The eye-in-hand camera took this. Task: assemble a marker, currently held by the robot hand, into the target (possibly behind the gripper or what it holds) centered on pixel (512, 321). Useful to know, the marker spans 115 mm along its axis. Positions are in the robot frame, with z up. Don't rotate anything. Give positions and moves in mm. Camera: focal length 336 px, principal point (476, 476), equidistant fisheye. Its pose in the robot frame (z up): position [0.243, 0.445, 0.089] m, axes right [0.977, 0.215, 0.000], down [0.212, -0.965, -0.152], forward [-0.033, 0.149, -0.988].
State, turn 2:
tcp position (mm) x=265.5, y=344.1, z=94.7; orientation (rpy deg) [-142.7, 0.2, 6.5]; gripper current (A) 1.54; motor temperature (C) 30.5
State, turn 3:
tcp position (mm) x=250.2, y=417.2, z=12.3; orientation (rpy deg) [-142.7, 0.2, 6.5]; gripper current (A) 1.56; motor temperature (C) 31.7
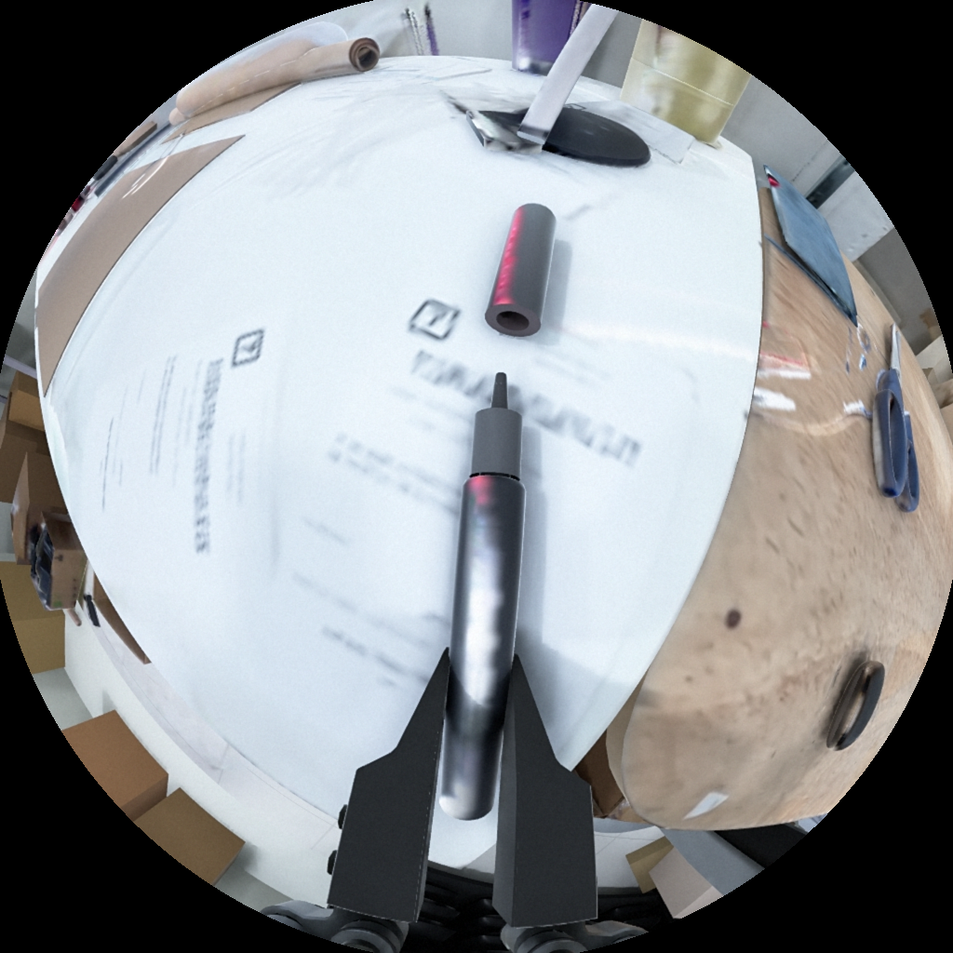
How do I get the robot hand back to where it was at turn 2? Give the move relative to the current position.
x=15.3, y=-73.1, z=82.4
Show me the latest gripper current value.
1.56 A
